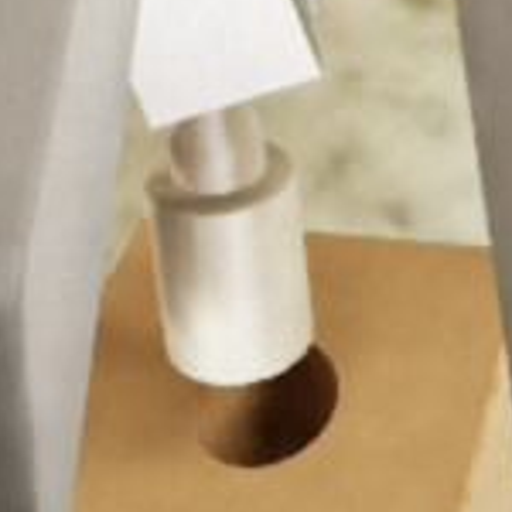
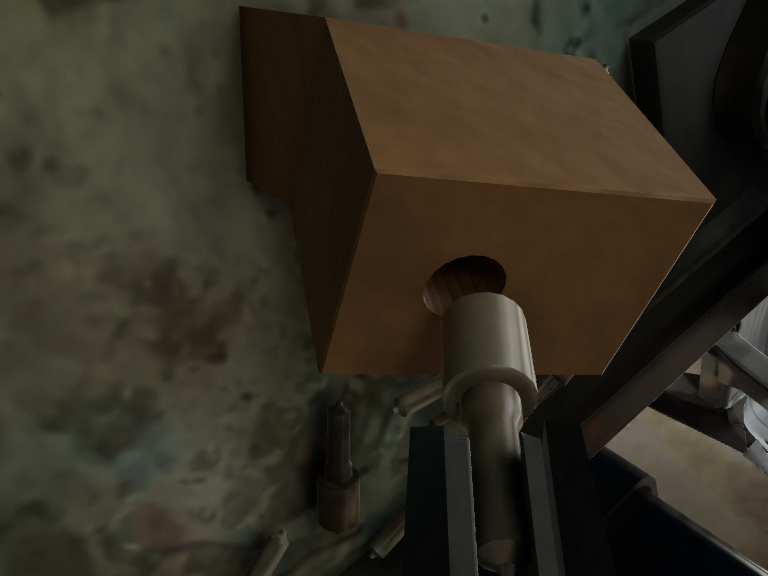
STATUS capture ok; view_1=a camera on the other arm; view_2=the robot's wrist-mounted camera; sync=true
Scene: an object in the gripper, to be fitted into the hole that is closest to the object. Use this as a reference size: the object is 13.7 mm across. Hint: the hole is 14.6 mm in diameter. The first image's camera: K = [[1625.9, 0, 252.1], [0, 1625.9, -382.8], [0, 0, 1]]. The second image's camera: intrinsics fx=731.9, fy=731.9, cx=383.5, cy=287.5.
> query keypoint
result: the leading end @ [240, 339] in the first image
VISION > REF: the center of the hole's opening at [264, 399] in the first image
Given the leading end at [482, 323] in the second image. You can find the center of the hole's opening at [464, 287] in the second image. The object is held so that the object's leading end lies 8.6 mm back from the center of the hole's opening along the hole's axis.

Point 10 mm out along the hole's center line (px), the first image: [237, 324]
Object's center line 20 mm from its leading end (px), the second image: [491, 416]
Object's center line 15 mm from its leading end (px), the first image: [222, 193]
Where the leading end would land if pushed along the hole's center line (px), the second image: [467, 287]
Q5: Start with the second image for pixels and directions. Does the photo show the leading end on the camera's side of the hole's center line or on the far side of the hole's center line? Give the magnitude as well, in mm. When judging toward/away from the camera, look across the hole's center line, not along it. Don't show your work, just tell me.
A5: 0.3 mm to the far side
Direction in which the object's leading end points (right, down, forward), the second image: [0.04, -0.61, 0.79]
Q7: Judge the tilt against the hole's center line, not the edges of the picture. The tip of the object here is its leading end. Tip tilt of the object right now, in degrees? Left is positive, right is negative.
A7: -10.7°
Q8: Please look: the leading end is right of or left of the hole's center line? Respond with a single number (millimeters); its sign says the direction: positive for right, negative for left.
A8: 0.5
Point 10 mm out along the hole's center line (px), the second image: [481, 330]
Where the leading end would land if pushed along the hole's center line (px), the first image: [262, 404]
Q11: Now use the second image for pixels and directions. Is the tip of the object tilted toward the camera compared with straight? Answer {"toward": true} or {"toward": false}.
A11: {"toward": false}
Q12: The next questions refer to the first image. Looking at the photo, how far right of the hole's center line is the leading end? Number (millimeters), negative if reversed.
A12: -0.3
